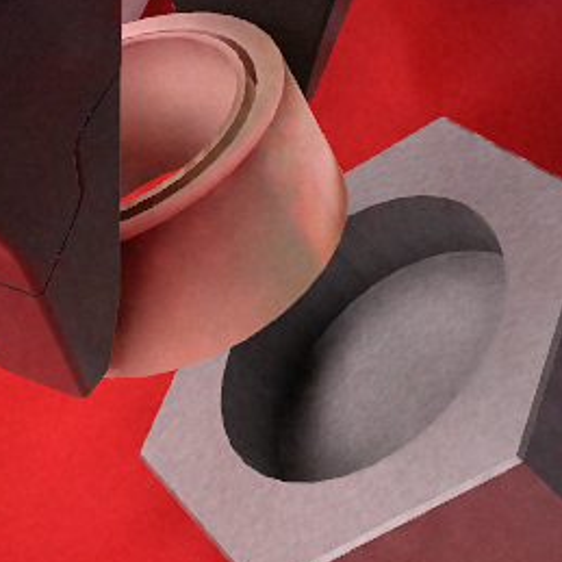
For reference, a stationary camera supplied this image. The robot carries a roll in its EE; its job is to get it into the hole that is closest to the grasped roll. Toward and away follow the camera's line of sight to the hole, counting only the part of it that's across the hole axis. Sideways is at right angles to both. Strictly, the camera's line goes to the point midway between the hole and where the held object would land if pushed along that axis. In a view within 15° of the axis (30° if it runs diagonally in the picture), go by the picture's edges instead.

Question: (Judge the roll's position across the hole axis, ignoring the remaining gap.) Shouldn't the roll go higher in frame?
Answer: Yes

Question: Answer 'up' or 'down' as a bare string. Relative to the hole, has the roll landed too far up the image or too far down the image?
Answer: down

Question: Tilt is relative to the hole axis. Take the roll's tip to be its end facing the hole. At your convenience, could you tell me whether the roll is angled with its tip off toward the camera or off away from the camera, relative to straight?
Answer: Away

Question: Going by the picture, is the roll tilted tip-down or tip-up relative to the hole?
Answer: tip-down

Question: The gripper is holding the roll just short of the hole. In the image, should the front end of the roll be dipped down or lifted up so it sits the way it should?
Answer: up

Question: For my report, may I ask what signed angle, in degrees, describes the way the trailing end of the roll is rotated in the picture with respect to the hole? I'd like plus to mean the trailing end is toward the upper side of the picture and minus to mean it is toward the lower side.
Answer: +12°

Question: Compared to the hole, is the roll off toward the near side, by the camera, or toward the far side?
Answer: Toward the far side, 7.5 mm.

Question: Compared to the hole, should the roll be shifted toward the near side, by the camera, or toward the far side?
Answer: Toward the near side, 7.5 mm.

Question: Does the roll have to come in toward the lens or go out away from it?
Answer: in
